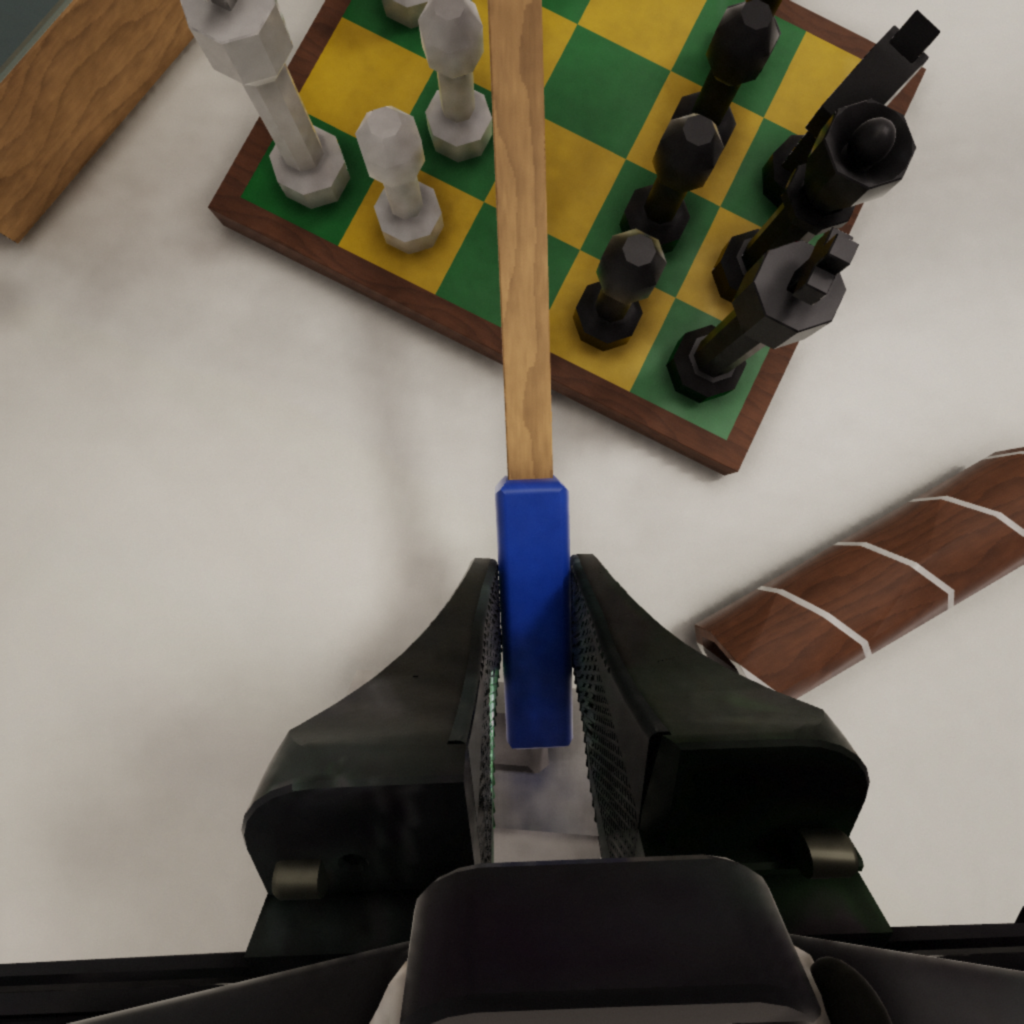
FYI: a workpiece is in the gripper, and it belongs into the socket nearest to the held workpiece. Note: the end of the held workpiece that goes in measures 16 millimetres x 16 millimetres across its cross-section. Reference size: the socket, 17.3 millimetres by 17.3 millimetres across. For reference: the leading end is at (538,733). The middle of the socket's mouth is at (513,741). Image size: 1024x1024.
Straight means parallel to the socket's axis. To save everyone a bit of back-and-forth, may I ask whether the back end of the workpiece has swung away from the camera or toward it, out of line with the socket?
Away

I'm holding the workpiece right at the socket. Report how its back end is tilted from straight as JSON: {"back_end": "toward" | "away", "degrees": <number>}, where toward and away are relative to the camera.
{"back_end": "away", "degrees": 12}

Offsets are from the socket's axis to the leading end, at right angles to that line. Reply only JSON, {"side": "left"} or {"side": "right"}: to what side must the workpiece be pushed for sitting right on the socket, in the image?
{"side": "left"}

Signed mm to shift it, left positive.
5.9 mm

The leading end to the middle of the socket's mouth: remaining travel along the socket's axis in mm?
3.3 mm

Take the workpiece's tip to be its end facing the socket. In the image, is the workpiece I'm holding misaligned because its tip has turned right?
Yes

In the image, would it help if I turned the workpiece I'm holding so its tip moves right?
No

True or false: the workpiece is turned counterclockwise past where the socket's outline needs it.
True

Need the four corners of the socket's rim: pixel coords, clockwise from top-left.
(482,711), (546,716), (549,774), (477,768)

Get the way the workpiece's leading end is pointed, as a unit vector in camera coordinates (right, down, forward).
[0.04, 0.98, 0.21]

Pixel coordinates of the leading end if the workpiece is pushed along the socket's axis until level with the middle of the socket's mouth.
(536,742)

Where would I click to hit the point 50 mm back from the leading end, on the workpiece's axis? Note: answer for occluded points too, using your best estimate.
(532,542)

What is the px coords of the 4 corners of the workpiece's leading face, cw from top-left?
(510,717), (562,715), (570,751), (511,754)

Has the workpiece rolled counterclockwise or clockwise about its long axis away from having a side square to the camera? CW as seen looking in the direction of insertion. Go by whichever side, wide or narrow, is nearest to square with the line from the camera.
Counterclockwise

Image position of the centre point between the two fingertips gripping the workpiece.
(532,584)

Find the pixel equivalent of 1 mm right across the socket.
3.9
